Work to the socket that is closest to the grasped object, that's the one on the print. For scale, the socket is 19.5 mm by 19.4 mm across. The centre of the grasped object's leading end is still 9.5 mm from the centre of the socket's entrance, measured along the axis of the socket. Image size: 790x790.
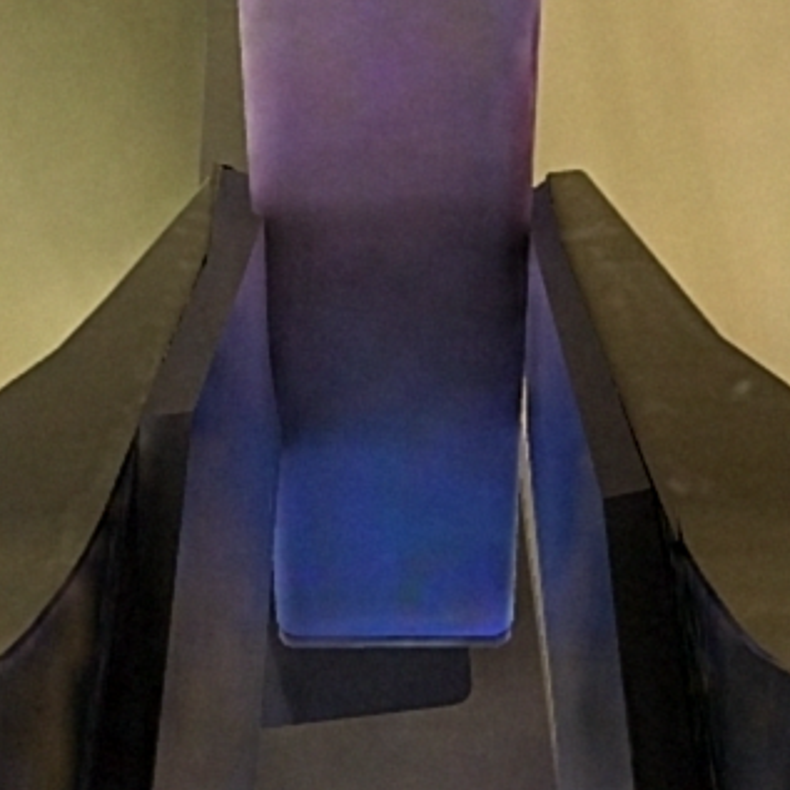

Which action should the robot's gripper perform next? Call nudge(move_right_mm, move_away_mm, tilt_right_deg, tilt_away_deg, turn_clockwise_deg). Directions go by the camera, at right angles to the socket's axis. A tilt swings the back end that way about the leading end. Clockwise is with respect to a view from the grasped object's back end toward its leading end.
nudge(-4.6, 1.9, -7, 2, -2)

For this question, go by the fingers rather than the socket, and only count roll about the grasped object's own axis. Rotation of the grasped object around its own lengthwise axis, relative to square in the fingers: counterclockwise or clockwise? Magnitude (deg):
0°

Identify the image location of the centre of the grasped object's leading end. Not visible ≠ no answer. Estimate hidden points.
(394, 552)

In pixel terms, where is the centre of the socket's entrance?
(353, 618)

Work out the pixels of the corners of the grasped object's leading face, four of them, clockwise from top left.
(287, 464), (499, 463), (511, 648), (279, 649)

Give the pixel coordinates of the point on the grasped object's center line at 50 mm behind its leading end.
(390, 90)

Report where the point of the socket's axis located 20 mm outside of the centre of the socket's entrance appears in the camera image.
(316, 464)

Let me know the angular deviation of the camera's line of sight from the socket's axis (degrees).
37°

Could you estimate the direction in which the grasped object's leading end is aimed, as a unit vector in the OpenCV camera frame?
[0.01, 0.82, 0.58]

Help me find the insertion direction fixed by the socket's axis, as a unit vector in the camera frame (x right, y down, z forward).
[0.15, 0.81, 0.56]

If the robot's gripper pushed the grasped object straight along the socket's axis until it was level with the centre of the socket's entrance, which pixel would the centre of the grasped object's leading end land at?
(409, 622)

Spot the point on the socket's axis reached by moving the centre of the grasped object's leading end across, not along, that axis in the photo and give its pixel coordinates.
(336, 548)

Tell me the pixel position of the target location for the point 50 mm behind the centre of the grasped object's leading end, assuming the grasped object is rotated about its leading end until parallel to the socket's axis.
(295, 91)
